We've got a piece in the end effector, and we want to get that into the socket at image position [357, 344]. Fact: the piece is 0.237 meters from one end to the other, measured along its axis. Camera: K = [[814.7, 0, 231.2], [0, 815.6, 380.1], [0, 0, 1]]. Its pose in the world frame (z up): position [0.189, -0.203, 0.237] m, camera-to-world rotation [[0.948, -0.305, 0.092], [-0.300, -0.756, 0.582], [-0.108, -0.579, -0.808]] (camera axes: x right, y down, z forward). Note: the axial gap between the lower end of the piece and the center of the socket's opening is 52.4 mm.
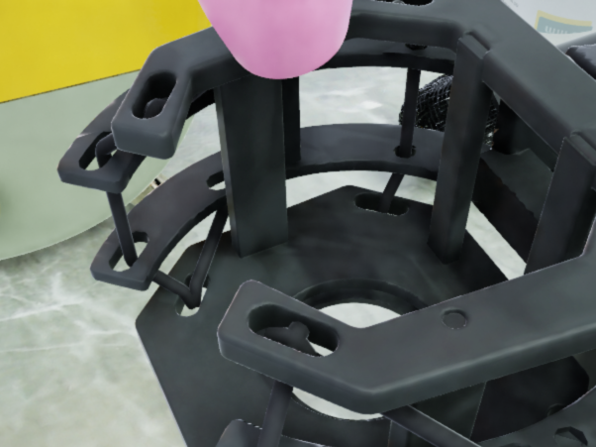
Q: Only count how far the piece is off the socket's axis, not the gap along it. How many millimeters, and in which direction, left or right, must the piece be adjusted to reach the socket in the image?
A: 9.8 mm, right
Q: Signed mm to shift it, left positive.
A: -9.8 mm
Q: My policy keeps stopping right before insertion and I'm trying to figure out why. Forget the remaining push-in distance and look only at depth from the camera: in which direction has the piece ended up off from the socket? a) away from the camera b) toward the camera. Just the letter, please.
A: a
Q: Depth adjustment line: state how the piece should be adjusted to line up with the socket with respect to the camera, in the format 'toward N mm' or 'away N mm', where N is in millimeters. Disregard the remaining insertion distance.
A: toward 13.0 mm
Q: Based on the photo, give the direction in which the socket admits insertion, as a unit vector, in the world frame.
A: [0.00, 0.00, -1.00]
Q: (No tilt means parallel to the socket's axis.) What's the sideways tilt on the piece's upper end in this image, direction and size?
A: Left, 6.6°
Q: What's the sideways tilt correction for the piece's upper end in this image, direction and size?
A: Right, 6.6°
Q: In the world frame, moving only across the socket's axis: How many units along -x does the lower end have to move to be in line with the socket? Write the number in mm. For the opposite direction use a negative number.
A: -4.6
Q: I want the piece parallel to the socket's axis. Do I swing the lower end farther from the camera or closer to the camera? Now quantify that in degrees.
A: Closer, 11.2°
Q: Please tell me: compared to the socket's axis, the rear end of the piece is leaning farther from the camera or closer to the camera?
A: Closer
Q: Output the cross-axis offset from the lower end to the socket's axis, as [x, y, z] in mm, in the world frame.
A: [4.6, -15.6, 0.0]
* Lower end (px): [289, 37]
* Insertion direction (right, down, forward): [0.11, 0.58, 0.81]
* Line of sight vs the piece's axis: 47.8°
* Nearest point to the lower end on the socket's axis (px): [365, 90]
